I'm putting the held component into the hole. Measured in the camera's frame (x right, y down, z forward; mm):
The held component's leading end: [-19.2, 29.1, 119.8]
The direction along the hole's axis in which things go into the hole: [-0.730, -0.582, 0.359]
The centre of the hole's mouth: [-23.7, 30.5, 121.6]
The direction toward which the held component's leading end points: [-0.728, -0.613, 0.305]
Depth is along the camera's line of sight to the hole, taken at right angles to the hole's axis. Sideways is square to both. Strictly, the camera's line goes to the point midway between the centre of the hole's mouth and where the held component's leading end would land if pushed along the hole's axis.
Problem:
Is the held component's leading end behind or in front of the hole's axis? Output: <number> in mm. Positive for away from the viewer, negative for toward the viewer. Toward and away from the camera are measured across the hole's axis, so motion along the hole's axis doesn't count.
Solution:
-1.8

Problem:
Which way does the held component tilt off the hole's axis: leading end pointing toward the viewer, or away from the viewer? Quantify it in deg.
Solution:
toward, 4 deg

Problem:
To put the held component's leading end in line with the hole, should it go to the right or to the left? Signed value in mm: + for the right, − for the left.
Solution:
-3.4
